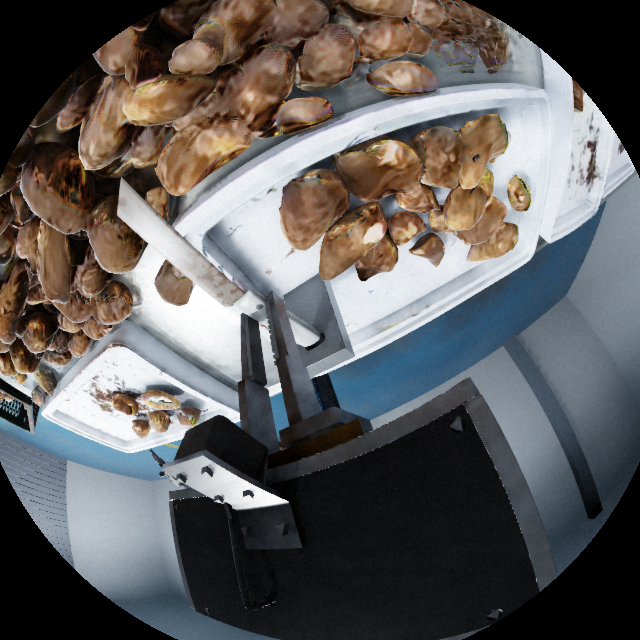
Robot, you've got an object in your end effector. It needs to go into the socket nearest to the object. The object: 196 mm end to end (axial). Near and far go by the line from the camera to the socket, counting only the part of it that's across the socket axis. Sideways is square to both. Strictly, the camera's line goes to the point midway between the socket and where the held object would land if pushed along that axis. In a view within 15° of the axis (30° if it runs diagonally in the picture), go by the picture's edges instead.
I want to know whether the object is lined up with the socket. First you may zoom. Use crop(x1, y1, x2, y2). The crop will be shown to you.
crop(270, 300, 370, 400)
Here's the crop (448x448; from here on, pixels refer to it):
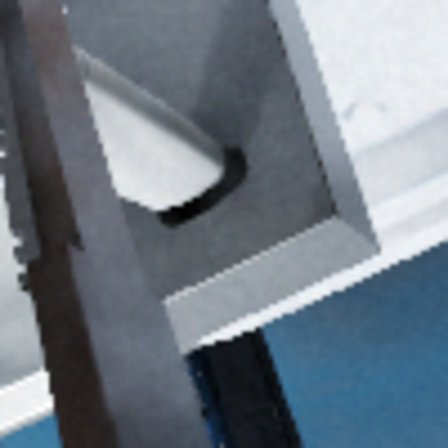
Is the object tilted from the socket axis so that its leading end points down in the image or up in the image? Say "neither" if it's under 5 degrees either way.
neither
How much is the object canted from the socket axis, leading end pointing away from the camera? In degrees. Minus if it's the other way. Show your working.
If it were straight, the object would be seen about 41° from end-on
It's seen about 33° from end-on
Its back end leans 41 - 33 = 8° towards the camera, so its leading end points away from the camera
Answer: 8
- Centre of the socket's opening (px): [201, 186]
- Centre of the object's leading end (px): [197, 183]
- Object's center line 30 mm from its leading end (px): [122, 138]
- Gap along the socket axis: 1.6 mm
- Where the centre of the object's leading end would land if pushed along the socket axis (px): [201, 186]
